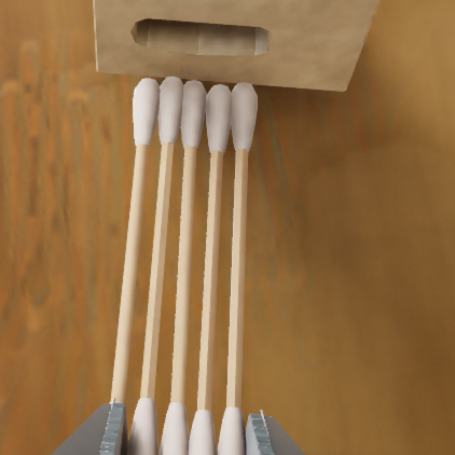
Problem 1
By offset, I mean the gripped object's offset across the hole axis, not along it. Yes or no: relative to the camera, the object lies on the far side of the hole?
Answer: Yes
